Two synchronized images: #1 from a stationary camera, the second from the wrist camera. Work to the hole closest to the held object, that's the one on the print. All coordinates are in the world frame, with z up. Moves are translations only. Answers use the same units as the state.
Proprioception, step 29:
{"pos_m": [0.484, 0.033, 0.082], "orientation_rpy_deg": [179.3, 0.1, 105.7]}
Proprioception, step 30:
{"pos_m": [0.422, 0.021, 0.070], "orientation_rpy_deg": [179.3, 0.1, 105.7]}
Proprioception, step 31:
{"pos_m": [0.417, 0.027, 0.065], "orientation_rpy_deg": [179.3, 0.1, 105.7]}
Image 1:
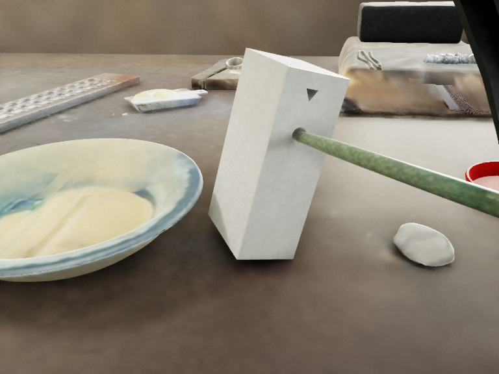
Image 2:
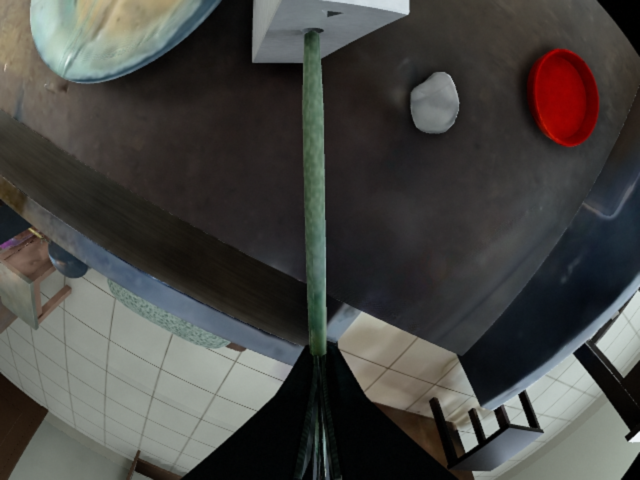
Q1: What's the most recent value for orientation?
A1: [179.3, 0.1, 105.7]

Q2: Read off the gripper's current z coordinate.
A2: 0.065 m

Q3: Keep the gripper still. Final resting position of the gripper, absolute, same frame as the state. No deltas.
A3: [0.417, 0.027, 0.065]
